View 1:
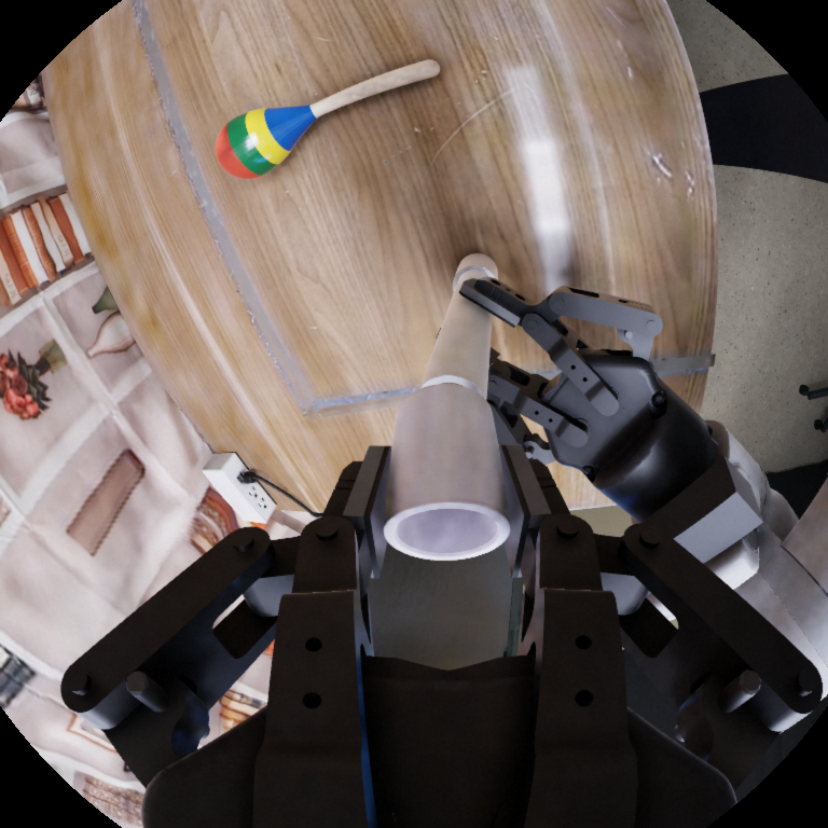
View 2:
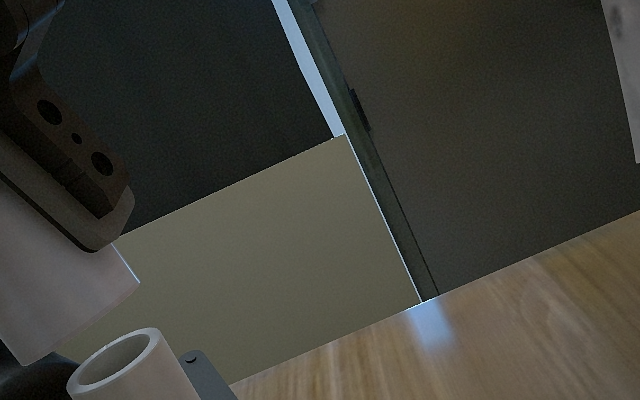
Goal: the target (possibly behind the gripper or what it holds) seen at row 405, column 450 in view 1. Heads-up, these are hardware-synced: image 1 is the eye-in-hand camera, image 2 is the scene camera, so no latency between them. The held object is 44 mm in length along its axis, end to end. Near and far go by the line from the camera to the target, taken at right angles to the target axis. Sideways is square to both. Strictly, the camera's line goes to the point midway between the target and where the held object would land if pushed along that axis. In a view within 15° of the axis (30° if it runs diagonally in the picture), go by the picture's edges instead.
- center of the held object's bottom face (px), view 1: [444, 421]
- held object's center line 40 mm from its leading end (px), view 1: [446, 524]
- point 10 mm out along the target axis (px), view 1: [446, 422]
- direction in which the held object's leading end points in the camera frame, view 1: [0.04, -0.68, 0.73]
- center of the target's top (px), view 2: [113, 357]
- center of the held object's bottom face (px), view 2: [84, 322]
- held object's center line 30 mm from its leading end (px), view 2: [11, 225]
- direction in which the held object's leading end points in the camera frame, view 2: [0.55, 0.83, 0.14]
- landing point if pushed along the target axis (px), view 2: [109, 363]
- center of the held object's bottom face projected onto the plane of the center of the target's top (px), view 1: [449, 399]
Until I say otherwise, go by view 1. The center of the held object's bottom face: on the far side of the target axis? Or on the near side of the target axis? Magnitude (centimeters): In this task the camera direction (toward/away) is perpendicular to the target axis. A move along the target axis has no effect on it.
near side, 0.3 cm
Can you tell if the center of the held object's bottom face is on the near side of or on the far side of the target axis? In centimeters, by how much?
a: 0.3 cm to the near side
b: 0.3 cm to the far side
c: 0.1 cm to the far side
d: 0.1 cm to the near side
a
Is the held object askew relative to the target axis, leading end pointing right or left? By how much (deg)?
left, 10°
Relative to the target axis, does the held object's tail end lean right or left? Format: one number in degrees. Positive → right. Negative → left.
10
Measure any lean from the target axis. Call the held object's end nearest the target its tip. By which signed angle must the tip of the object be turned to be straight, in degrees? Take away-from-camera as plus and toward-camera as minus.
+2°
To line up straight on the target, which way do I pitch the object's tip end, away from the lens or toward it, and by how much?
Away from the lens, 2°
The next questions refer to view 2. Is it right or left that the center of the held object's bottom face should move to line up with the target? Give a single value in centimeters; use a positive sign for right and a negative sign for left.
0.2
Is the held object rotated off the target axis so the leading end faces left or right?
right
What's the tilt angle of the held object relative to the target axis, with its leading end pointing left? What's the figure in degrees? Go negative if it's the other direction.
-5
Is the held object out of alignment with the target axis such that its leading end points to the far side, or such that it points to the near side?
near side
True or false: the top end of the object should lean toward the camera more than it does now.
True
